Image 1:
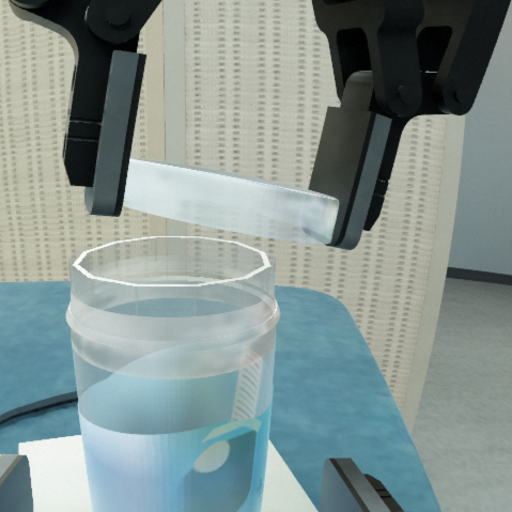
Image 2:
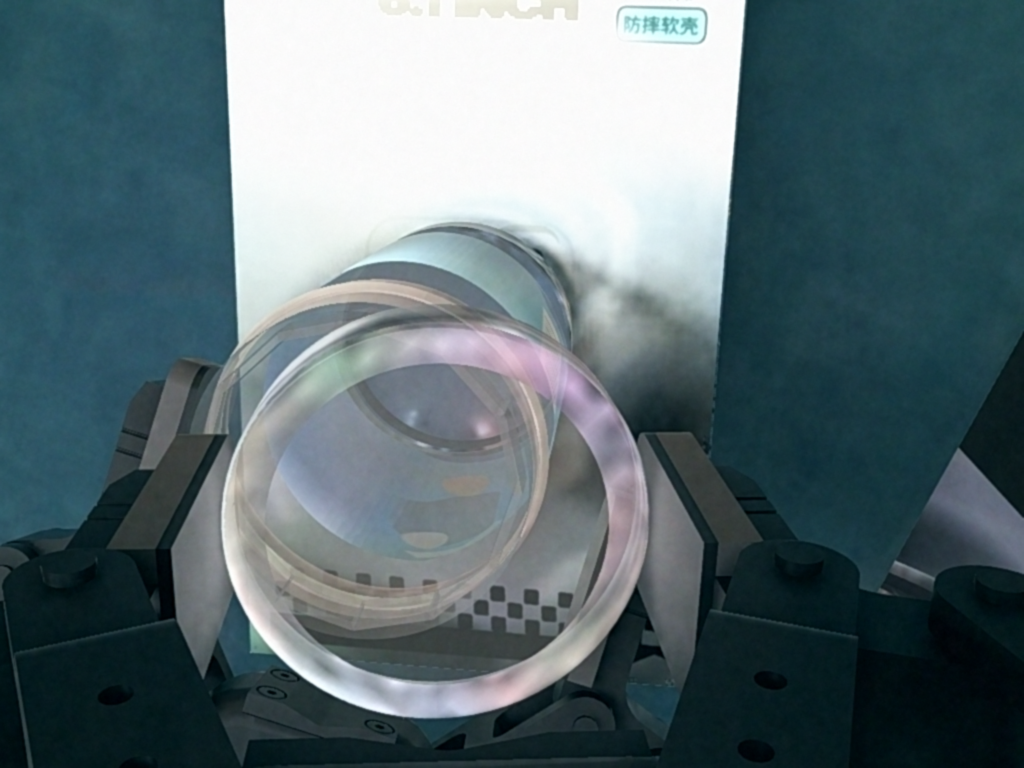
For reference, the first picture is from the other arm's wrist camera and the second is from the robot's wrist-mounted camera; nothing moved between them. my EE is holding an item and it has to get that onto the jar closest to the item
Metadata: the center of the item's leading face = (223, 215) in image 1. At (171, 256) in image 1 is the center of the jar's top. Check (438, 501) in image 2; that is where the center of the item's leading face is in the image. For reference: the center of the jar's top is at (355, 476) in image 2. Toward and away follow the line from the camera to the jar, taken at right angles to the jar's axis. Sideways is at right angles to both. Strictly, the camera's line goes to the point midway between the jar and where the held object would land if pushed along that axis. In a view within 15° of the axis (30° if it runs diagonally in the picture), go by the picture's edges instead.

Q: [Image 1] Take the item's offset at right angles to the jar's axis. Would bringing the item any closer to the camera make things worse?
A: No

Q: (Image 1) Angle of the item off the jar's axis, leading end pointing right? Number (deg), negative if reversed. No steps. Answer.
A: -10

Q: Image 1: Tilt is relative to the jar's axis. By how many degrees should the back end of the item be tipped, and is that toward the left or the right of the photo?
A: 10°, toward the left.

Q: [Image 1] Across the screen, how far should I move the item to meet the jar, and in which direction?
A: 13.2 mm to the left

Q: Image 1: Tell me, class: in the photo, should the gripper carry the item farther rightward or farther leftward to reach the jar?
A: It should carry it farther leftward.

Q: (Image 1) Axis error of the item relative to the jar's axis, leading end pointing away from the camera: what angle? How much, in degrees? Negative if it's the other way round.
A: -4
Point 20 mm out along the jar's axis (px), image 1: (169, 177)
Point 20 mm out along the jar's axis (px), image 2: (319, 529)
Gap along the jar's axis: 9.7 mm
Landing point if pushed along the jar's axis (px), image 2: (449, 477)
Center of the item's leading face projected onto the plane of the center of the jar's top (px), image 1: (222, 252)

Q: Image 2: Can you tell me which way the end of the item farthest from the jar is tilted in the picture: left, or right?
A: Right

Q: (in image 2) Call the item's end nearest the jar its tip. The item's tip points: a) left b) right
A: a
